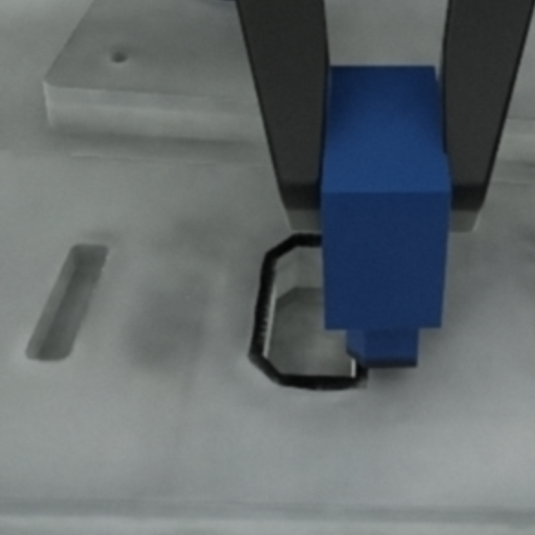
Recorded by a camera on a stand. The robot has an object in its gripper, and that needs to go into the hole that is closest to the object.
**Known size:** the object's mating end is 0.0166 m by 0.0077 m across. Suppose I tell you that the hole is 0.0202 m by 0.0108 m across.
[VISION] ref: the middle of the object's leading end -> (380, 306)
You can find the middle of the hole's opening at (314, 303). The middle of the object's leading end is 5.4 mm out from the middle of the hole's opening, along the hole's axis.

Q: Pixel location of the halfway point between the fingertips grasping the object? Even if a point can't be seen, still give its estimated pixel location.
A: (391, 224)

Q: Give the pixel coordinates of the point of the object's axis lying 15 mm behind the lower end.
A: (382, 209)

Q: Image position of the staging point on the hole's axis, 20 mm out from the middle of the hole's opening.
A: (323, 180)

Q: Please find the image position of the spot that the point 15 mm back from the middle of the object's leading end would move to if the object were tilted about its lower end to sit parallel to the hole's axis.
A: (393, 211)

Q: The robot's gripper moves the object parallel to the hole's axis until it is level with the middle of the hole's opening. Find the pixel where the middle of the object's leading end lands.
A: (376, 337)

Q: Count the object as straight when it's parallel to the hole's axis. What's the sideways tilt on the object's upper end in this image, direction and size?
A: Left, 5°

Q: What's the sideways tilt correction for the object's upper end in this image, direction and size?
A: Right, 5°

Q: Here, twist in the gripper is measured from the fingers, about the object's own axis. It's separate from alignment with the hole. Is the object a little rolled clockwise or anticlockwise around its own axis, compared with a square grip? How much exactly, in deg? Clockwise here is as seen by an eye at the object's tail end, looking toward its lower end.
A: 1° anticlockwise

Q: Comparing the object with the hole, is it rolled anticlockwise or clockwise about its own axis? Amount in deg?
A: 1° anticlockwise

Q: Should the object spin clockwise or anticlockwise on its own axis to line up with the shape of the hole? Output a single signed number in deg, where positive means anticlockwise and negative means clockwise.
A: -1

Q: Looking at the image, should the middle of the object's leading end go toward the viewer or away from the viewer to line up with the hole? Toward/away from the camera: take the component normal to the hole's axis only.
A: Away

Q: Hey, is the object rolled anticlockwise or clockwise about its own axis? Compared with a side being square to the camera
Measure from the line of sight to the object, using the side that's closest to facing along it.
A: Anticlockwise
